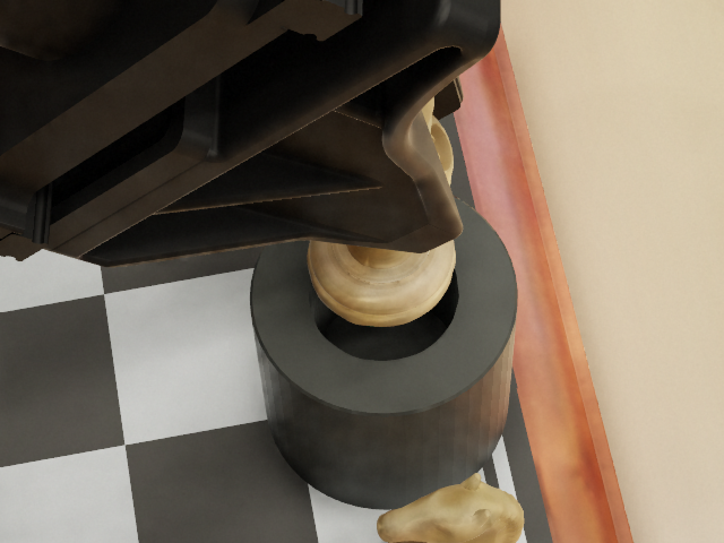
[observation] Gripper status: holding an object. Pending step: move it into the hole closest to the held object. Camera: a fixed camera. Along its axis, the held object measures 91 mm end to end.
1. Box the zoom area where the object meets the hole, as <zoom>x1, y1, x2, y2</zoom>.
<zoom>200, 90, 510, 400</zoom>
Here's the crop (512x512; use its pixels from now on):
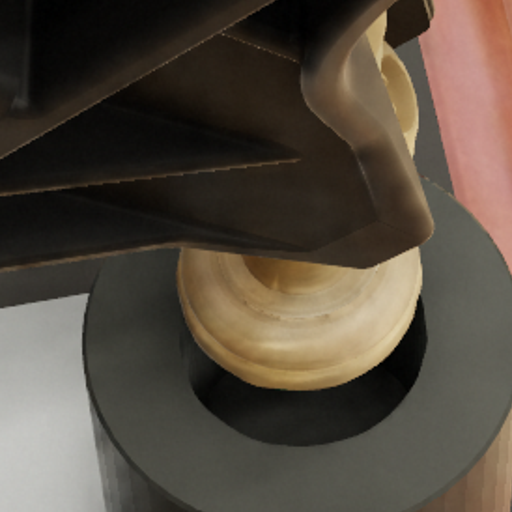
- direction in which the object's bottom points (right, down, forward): [0.00, 0.39, 0.92]
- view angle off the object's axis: 23°
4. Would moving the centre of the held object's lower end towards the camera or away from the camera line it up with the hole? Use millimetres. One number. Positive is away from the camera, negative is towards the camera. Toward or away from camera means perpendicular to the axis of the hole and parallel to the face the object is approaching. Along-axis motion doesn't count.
-1.6
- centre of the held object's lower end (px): [298, 281]
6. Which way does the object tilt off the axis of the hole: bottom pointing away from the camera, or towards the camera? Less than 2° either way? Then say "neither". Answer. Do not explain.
away
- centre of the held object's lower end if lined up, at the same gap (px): [301, 292]
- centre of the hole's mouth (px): [302, 334]
